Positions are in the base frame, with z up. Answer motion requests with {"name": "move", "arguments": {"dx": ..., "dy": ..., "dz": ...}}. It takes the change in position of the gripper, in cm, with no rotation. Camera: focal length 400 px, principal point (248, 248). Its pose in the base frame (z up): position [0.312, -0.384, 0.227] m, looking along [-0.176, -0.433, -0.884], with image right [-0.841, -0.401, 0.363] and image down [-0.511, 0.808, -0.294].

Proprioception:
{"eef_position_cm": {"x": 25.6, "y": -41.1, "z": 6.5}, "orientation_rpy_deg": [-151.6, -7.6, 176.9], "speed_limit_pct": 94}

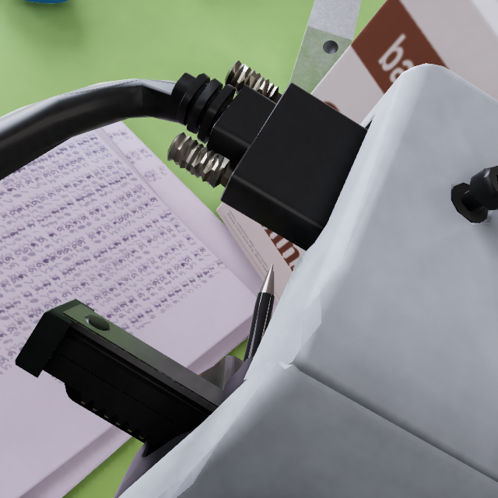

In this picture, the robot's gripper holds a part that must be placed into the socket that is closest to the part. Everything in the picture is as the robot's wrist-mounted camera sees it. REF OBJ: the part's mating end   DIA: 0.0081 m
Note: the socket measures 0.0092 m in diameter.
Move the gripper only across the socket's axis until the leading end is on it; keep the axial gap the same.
{"name": "move", "arguments": {"dx": -0.1, "dy": 0.0, "dz": 0.2}}
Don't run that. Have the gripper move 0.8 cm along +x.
{"name": "move", "arguments": {"dx": 0.8, "dy": 0.0, "dz": 0.0}}
